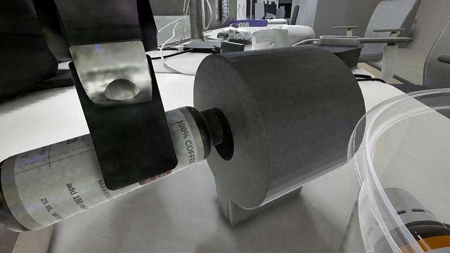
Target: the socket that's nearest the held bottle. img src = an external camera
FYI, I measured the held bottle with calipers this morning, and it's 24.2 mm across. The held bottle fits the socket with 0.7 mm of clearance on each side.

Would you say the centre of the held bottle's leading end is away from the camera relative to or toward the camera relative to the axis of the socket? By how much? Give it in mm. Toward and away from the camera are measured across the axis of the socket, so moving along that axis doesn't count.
toward, 3.6 mm
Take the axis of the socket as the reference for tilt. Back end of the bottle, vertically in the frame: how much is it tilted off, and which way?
4.5°, down
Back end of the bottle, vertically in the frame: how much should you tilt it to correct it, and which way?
4.5°, up
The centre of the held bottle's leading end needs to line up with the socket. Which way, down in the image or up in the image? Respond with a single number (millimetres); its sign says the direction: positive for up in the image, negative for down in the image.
-4.2
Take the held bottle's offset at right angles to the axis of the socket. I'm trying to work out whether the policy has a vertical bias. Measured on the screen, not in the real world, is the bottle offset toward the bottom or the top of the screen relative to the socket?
Top
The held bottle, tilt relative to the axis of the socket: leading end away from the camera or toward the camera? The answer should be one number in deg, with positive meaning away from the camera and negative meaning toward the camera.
0.6
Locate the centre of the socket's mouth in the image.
[220, 134]
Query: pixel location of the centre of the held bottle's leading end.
[214, 126]
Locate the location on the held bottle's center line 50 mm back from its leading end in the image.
[86, 171]
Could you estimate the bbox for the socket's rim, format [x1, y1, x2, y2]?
[208, 107, 233, 160]
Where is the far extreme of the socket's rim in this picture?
[211, 136]
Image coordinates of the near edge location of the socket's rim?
[231, 131]
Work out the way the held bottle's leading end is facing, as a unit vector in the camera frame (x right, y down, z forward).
[0.85, -0.31, 0.42]
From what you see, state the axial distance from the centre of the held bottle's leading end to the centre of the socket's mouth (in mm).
3.3 mm
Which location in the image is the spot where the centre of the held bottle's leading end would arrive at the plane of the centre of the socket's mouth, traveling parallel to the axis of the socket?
[220, 124]
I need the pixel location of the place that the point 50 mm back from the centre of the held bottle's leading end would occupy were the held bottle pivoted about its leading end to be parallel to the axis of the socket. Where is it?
[82, 160]
